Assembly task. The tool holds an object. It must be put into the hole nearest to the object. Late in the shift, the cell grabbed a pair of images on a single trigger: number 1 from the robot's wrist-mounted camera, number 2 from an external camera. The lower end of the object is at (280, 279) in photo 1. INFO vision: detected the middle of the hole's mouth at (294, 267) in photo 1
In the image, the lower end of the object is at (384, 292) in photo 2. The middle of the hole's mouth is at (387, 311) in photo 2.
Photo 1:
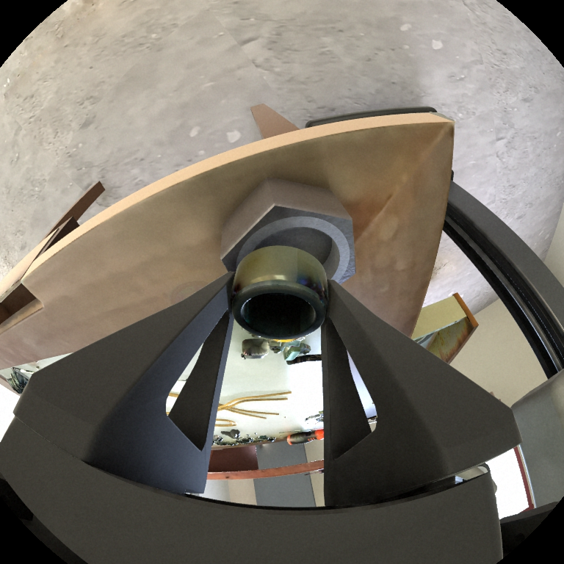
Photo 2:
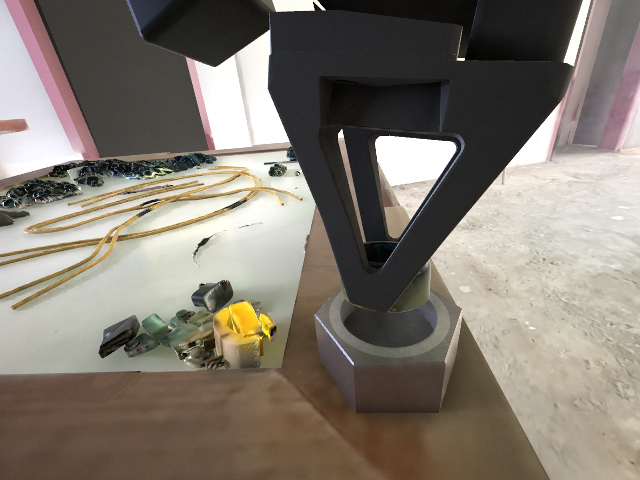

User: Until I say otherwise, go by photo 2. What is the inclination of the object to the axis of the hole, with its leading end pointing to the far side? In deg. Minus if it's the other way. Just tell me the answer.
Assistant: -11
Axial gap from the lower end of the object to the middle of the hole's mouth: 4 mm
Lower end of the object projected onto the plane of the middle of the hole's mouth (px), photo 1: (279, 272)
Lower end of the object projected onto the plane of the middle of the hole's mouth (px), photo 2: (383, 301)
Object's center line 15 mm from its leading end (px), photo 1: (278, 310)
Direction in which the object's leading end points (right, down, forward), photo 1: [0.05, -0.73, 0.68]
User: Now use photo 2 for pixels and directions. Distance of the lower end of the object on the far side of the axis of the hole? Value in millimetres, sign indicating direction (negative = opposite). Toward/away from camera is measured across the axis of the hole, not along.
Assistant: 6
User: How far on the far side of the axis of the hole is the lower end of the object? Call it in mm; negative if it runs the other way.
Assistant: 6
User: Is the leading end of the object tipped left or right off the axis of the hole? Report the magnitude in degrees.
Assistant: 0°
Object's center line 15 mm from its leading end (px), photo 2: (384, 258)
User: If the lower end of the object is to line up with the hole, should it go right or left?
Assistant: Right
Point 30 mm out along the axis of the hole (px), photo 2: (388, 245)
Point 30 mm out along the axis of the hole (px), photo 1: (311, 329)
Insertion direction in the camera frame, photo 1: [-0.15, -0.71, 0.69]
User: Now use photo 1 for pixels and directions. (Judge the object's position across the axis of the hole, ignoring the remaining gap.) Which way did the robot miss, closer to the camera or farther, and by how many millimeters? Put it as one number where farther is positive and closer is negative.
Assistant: +1 mm
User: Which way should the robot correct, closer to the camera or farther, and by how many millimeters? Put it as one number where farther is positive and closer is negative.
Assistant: -1 mm
